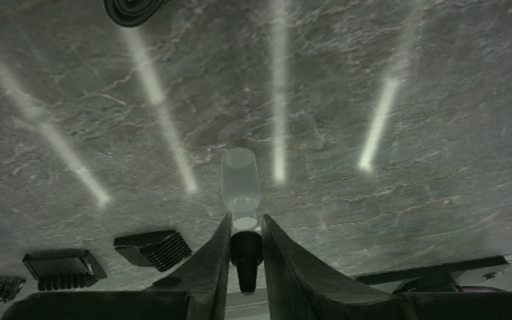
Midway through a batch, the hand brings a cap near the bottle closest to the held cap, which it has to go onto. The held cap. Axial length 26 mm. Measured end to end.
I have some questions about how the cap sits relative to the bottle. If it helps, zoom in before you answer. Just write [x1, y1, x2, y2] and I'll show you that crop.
[170, 180, 300, 310]
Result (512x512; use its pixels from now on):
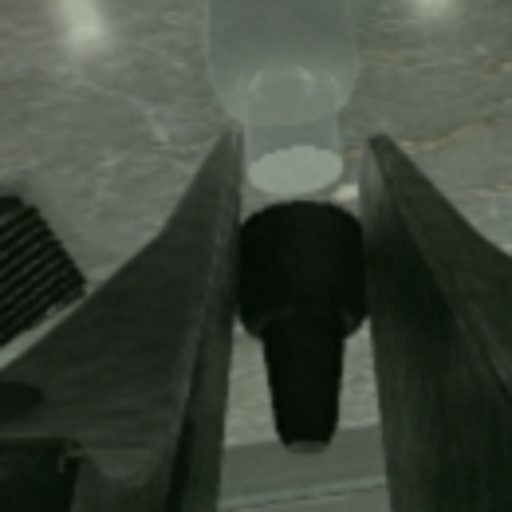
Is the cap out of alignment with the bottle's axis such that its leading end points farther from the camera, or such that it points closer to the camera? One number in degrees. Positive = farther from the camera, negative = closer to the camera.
1
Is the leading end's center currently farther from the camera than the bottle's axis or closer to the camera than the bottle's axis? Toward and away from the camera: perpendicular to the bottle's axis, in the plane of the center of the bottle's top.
Farther
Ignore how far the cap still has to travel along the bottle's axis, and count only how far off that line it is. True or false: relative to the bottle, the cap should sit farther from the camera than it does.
False
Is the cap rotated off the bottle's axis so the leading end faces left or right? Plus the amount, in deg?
Right, 4°
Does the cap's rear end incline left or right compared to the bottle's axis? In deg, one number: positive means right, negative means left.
-4
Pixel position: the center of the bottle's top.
[295, 171]
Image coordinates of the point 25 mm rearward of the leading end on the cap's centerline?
[306, 443]
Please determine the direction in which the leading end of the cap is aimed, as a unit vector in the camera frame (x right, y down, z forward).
[-0.05, -0.74, 0.68]
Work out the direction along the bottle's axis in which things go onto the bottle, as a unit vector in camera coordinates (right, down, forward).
[-0.12, -0.74, 0.66]
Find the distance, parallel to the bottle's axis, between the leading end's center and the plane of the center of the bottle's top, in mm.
5.4 mm
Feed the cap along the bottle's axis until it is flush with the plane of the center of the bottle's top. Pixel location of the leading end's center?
[296, 190]
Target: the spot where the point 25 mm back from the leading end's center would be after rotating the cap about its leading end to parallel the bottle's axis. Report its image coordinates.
[322, 443]
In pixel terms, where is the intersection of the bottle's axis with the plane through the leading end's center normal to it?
[299, 212]
